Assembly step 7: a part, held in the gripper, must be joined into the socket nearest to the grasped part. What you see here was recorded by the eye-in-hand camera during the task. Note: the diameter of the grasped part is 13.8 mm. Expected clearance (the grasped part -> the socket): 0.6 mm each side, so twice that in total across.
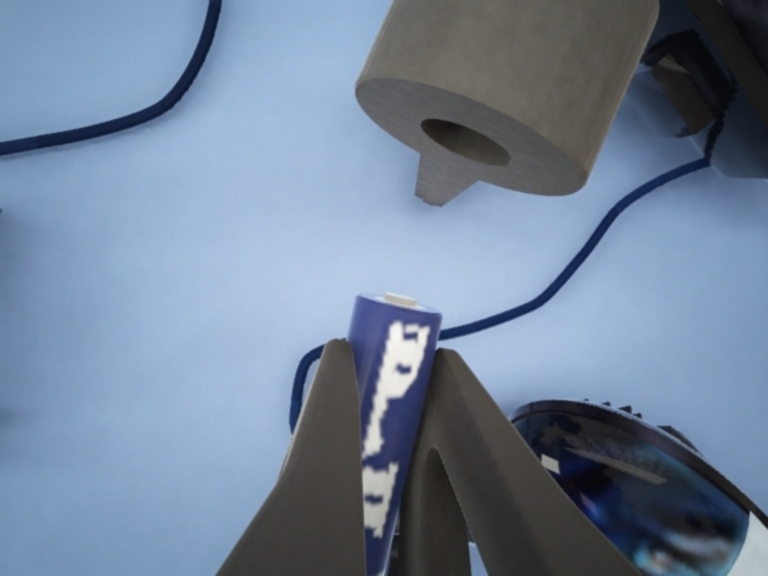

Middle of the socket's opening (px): [465, 143]
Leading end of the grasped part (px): [401, 296]
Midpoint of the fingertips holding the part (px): [381, 368]
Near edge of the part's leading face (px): [400, 300]
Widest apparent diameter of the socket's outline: 99 px
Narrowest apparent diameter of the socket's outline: 29 px
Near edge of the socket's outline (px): [471, 129]
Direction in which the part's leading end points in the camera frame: [0.21, -0.97, -0.08]
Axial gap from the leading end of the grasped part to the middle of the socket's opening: 26 mm
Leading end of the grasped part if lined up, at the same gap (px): [398, 295]
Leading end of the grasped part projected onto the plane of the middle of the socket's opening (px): [467, 146]
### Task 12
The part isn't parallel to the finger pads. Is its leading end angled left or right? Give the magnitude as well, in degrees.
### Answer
Left, 1°
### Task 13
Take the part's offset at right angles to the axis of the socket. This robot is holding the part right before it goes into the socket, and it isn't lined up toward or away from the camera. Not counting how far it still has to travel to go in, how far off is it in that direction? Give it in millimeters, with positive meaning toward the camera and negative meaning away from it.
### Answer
-1 mm
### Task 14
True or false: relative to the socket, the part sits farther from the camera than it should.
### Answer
True
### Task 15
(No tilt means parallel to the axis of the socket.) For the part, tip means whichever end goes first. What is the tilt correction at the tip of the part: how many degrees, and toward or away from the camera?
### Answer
6° away from the camera
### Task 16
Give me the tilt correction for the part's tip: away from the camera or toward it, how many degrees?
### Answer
Away from the camera, 6°
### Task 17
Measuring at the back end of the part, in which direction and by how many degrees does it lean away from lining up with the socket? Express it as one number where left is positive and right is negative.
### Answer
-11°
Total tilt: 13°
